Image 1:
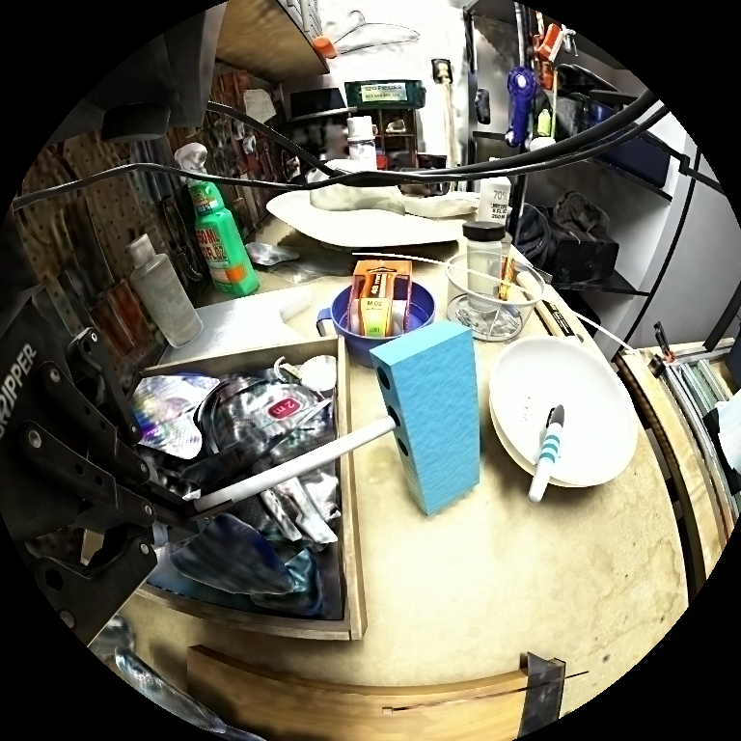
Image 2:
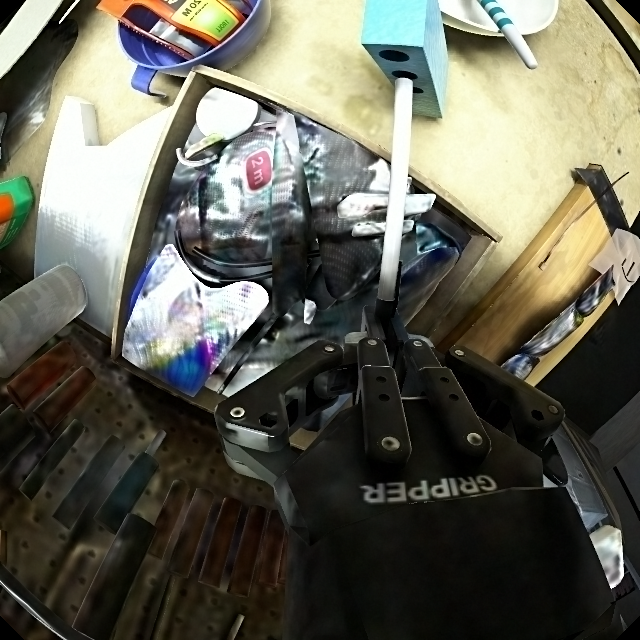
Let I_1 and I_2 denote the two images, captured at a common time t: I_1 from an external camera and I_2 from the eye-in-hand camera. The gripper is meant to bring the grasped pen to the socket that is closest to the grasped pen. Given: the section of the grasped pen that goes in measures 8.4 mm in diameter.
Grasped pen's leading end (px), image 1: [391, 422]
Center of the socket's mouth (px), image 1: [394, 416]
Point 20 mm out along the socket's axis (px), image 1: [360, 432]
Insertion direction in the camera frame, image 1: [0.88, -0.40, 0.24]
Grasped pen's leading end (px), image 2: [404, 80]
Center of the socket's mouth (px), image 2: [404, 75]
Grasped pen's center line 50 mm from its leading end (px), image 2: [398, 175]
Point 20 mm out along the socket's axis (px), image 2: [400, 112]
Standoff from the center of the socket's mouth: 2 mm
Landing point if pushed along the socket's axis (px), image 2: [404, 77]
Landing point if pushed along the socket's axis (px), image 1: [394, 420]
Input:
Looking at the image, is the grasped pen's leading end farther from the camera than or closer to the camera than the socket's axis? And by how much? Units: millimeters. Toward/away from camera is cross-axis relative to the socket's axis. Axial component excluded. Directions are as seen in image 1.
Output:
Farther, 3 mm
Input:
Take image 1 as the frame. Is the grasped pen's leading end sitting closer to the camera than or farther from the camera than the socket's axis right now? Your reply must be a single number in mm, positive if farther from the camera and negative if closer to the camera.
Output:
+3
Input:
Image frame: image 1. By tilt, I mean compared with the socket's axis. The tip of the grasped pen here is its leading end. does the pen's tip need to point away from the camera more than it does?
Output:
no
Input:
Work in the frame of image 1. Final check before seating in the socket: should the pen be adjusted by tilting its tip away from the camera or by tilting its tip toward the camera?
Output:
It should be adjusted by tilting its tip 7° toward the camera.
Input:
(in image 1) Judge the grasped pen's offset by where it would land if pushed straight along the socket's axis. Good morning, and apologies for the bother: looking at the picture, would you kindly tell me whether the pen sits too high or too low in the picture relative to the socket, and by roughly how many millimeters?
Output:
Too low, by 2 mm
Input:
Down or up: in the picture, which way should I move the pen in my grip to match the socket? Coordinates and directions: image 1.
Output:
up
